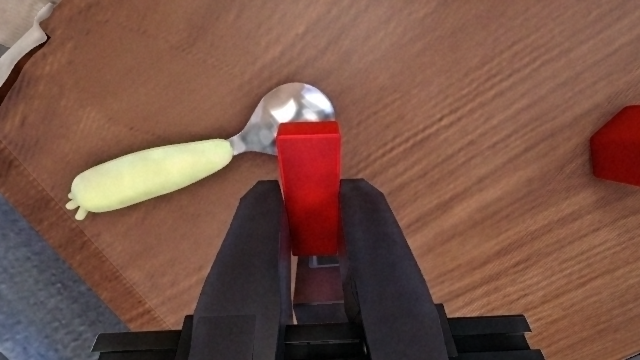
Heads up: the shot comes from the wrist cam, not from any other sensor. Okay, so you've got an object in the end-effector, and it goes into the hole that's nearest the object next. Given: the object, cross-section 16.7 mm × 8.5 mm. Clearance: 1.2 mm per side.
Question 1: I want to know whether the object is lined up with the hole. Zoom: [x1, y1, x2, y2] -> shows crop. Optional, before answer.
[130, 30, 390, 290]
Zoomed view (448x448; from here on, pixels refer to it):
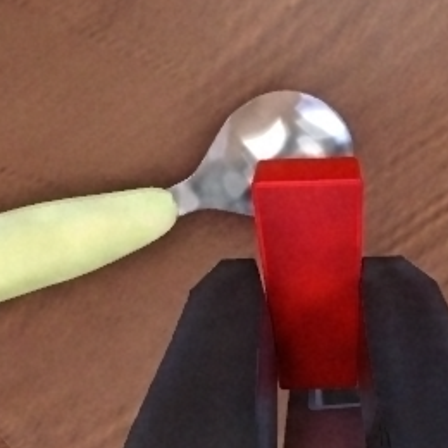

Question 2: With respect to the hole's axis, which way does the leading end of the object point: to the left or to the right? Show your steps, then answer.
Leading end at (318, 374)
30 mm back along its center line: (312, 266)
If it were straight, that would be at (298, 255)
The difference has a component of 13.3 px to the right
At about 5.55 px/mm, that's 13.3 / 5.55 = 2.4 mm
Its tail end leans asin(2.4 / 30) = 5° that way, so its leading end points to the left
=> left

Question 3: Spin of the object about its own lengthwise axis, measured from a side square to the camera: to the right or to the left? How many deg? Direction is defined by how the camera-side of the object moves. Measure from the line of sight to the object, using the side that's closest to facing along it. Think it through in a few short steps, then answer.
Across its leading end, its midline runs from (280, 375) to (356, 373)
Square to the camera, that would run from (280, 376) to (356, 372)
So it's rolled about 2° to the left
=> left, 2 degrees

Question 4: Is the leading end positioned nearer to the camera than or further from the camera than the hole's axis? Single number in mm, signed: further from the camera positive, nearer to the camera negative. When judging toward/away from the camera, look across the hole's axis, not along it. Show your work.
Leading end at (318, 374), hole at (358, 383)
Gap along the axis ≈ 3.7 mm
Pushed straight in, it lands at (320, 386)
Its miss has a component of 2.4 px further from the camera
Scale that way ≈ 3.4 px/mm
Offset = 2.4 / 3.4 = 0.7 mm
=> 0.7

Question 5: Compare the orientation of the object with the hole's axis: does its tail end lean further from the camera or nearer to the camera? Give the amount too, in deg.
nearer, 7 degrees

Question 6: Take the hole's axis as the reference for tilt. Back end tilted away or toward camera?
toward

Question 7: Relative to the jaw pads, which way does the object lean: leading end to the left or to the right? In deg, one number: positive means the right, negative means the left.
0
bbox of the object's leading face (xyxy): [278, 358, 358, 391]
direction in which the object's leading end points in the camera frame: [0.02, 0.80, 0.60]
